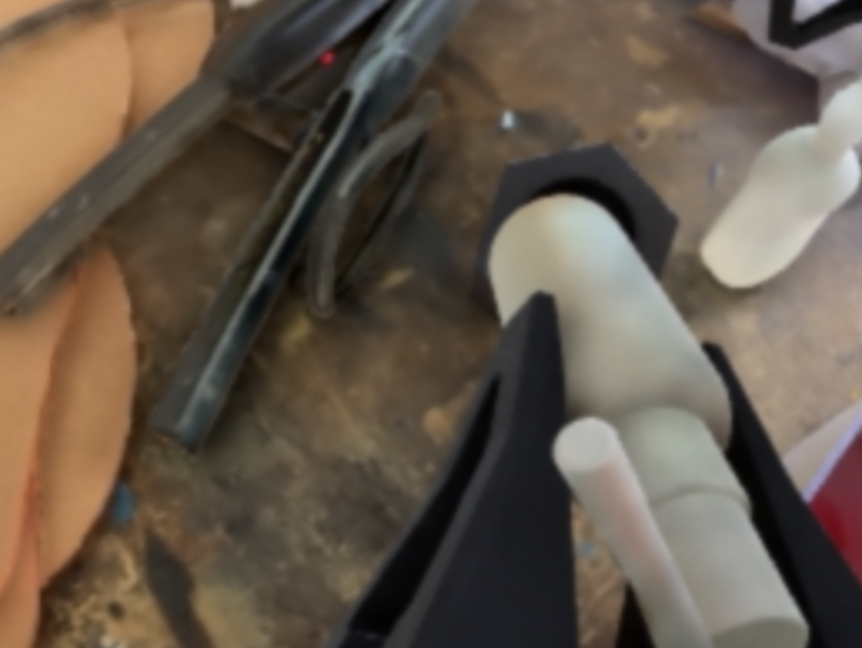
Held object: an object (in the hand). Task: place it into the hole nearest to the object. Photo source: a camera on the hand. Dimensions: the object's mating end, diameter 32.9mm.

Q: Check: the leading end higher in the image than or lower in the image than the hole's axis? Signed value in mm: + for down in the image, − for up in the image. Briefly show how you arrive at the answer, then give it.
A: Leading end at [556, 256], hole at [577, 242]
Gap along the axis ≈ 13.3 mm
Pushed straight in, it lands at [554, 250]
Its miss has a component of 7.1 px down in the image
Scale that way ≈ 3.85 px/mm
Offset = 7.1 / 3.85 = 1.8 mm
Answer: 1.8
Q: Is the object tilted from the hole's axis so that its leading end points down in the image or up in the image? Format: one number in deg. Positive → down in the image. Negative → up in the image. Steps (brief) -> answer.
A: Leading end at [556, 256]
50 mm back along its center line: [606, 369]
If it were straight, that would be at [570, 294]
The difference has a component of 78.8 px down in the image
At about 5.41 px/mm, that's 78.8 / 5.41 = 14.6 mm
Its rear end leans asin(14.6 / 50) = 17° that way, so its leading end points up in the image
Answer: -17
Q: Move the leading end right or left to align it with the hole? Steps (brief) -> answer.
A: Leading end at [556, 256], hole at [577, 242]
Gap along the axis ≈ 13.3 mm
Pushed straight in, it lands at [554, 250]
Its miss has a component of 23.4 px left
Scale that way ≈ 3.89 px/mm
Offset = 23.4 / 3.89 = 6.0 mm
Answer: right
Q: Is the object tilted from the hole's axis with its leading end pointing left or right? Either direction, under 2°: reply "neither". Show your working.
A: Leading end at [556, 256]
50 mm back along its center line: [606, 369]
If it were straight, that would be at [570, 294]
The difference has a component of 38.2 px right
At about 5.59 px/mm, that's 38.2 / 5.59 = 6.8 mm
Its rear end leans asin(6.8 / 50) = 8° that way, so its leading end points left
Answer: left
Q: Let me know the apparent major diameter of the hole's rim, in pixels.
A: 131
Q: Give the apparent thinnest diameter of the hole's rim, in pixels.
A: 129
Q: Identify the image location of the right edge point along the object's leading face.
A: [622, 252]
